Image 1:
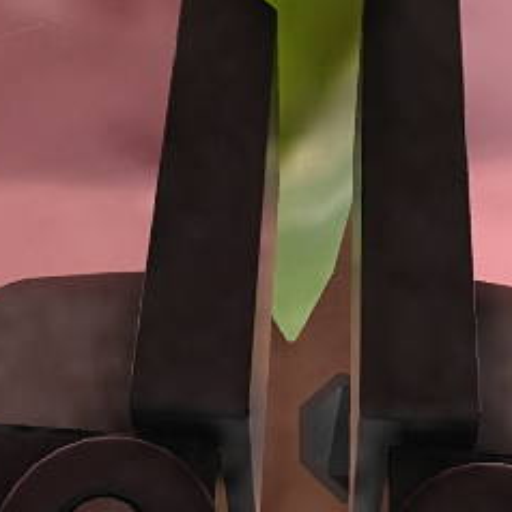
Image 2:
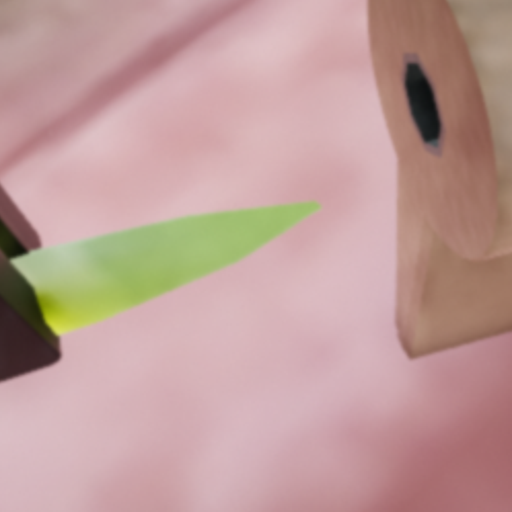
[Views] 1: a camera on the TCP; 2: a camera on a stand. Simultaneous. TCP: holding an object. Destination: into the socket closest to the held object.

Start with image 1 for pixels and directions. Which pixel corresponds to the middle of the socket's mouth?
(362, 437)

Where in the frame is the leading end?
(290, 338)

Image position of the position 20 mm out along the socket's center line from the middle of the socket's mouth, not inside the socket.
(379, 361)

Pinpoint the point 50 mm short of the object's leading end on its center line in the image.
(304, 36)

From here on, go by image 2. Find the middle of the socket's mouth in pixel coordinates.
(422, 104)

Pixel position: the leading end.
(321, 204)

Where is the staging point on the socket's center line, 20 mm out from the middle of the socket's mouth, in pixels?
(277, 144)

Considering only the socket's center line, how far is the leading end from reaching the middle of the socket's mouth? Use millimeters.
16.9 mm

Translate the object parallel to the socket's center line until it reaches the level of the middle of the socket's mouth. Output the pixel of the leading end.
(445, 169)

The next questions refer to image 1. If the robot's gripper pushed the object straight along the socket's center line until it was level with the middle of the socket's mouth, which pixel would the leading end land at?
(284, 402)

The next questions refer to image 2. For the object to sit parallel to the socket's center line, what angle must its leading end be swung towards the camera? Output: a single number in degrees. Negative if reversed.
-1

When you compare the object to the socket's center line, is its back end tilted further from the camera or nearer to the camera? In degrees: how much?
Further, 1 degree

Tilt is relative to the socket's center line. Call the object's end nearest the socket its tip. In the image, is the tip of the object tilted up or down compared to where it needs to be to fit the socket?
up

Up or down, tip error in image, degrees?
Up 2°

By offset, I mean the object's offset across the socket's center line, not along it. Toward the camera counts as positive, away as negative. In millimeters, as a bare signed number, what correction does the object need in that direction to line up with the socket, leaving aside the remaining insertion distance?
-1.9

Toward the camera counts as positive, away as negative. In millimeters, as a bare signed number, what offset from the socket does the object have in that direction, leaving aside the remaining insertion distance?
1.9

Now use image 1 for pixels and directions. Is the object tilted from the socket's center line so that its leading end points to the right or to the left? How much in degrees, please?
Right, 1 degree

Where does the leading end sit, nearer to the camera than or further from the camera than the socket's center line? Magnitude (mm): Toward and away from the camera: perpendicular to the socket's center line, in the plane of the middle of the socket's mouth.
Further, 2.0 mm

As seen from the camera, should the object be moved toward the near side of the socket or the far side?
near

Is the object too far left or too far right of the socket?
left

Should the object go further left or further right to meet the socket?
right
